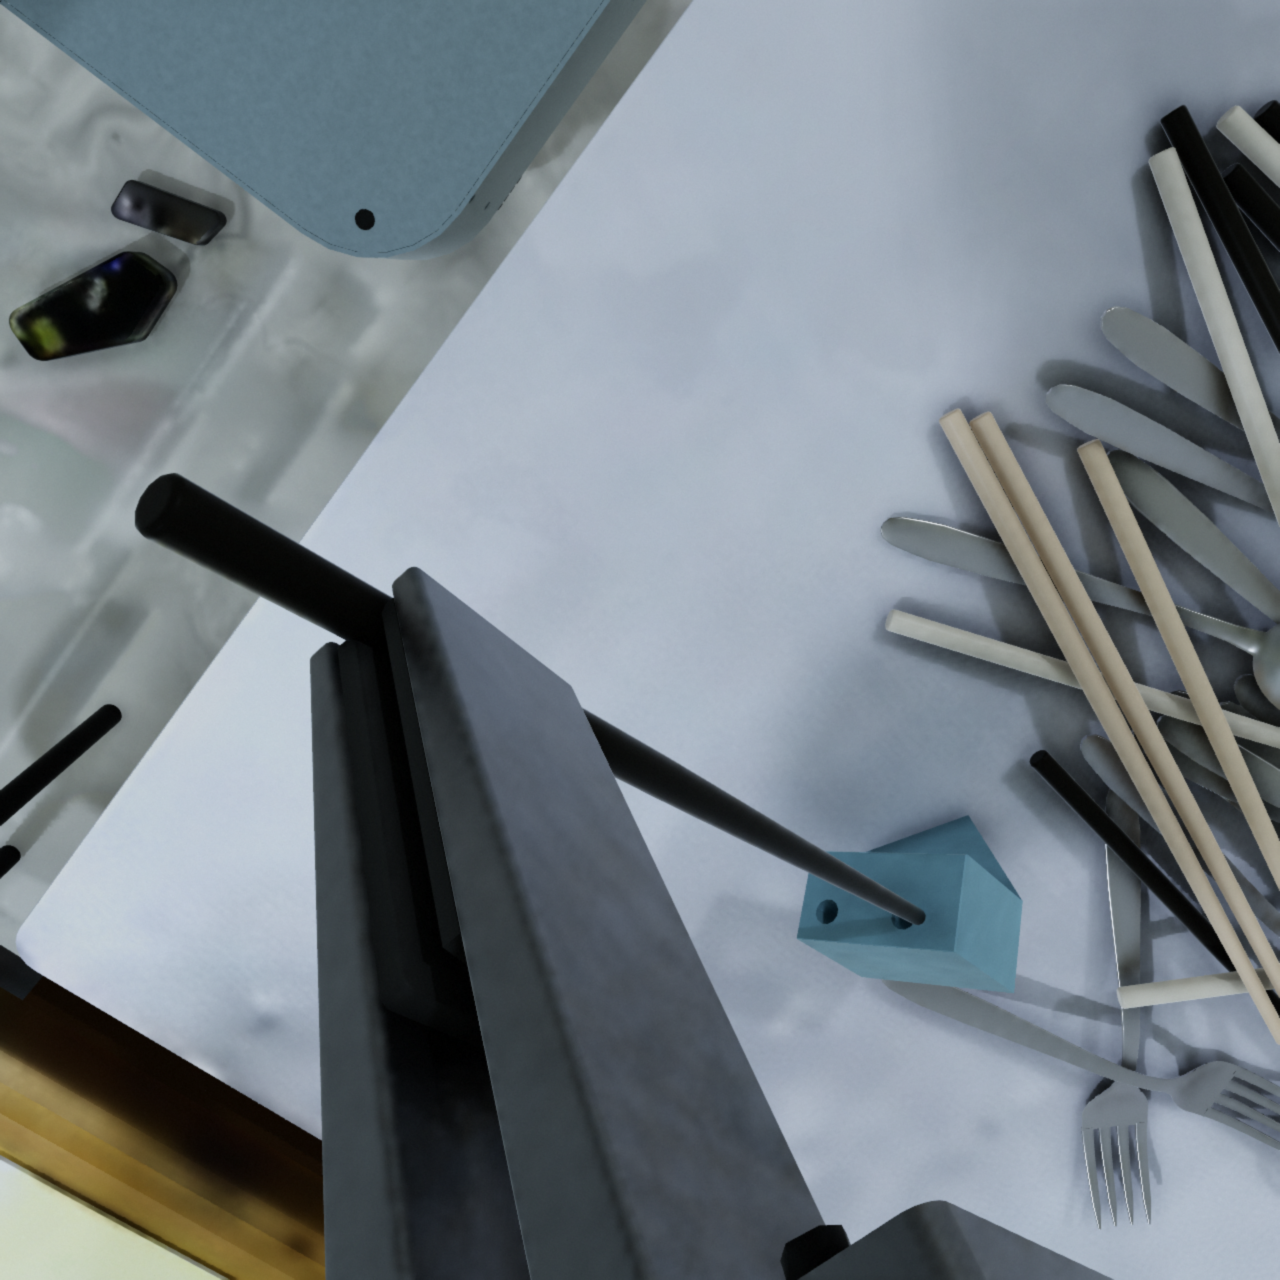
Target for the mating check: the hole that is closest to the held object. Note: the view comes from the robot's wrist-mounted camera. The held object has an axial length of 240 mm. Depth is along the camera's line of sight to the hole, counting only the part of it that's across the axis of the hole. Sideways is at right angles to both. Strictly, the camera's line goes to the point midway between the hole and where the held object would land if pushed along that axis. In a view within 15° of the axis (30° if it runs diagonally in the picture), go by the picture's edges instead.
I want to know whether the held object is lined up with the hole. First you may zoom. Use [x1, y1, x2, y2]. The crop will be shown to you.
[820, 850, 970, 1000]
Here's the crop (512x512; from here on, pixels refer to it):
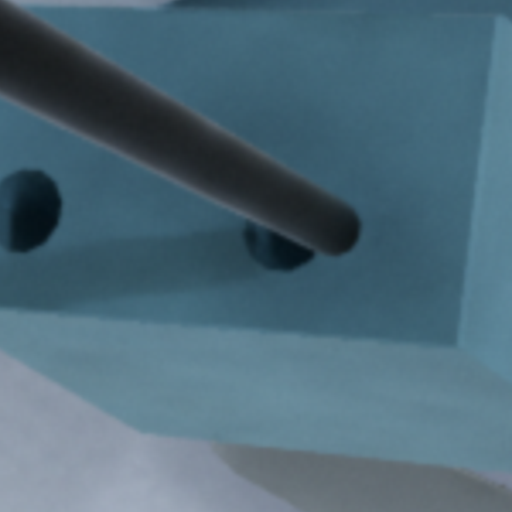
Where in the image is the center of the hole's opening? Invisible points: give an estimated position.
(284, 227)
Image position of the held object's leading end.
(336, 229)
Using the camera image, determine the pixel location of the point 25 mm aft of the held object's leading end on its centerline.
(229, 171)
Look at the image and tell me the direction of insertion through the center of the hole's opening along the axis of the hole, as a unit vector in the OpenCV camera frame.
[0.61, 0.48, 0.63]
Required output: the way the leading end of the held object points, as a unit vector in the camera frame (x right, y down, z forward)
[0.51, 0.37, 0.77]
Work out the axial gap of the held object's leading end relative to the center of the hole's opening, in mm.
3.1 mm
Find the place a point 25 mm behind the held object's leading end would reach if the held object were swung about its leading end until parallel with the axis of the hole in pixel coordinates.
(186, 123)
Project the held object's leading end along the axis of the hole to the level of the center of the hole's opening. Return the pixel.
(353, 241)
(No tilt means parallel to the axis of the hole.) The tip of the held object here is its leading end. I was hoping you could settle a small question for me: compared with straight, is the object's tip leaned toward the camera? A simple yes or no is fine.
No
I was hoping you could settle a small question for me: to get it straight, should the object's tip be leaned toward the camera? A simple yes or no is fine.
Yes
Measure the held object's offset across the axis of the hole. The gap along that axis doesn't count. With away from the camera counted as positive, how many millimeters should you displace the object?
5.7 mm
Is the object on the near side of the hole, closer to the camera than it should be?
Yes
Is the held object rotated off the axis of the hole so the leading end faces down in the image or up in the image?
up
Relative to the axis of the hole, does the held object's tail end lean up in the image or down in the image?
down
